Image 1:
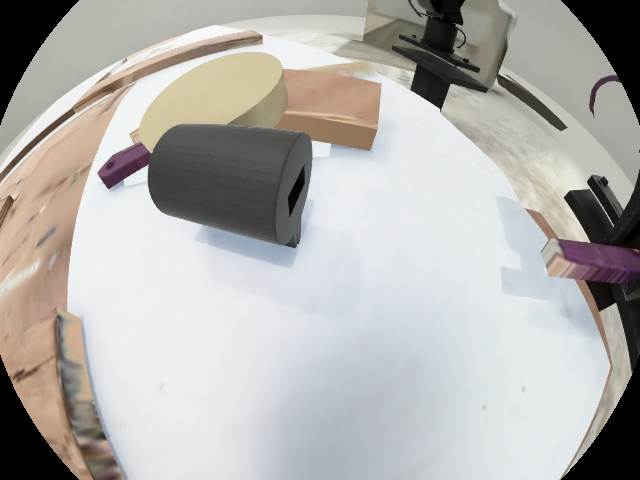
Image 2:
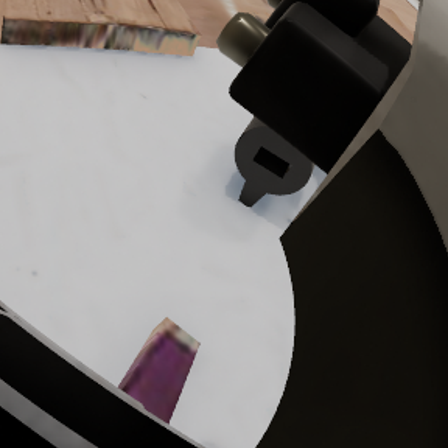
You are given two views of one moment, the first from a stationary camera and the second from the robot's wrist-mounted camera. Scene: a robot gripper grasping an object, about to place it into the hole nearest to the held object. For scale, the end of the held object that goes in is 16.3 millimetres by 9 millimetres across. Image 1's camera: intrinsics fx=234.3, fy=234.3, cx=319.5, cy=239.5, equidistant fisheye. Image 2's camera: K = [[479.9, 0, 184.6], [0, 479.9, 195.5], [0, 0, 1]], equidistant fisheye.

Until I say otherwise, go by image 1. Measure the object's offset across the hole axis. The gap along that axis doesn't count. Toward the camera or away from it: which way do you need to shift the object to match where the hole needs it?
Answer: Away

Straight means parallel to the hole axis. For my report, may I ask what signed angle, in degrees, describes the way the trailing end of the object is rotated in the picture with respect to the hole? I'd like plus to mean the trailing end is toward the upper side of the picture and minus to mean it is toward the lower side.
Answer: +9°

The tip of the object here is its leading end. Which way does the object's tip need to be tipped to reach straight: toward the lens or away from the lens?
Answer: Toward the lens, by 8°.

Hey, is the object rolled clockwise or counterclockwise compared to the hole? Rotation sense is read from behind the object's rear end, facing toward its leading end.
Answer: Clockwise
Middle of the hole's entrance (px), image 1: (297, 189)
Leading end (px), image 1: (549, 256)
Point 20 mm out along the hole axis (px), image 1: (355, 202)
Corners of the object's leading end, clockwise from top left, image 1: (548, 237), (559, 262), (548, 276), (539, 251)
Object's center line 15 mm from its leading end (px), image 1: (570, 259)
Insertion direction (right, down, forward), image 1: [-0.97, -0.24, 0.10]
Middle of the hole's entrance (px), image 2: (272, 162)
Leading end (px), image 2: (176, 335)
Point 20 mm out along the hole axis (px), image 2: (259, 186)
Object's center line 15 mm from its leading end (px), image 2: (160, 368)
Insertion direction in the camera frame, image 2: [0.42, -0.59, 0.69]
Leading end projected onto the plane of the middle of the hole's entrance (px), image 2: (274, 157)
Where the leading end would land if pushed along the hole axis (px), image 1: (296, 184)
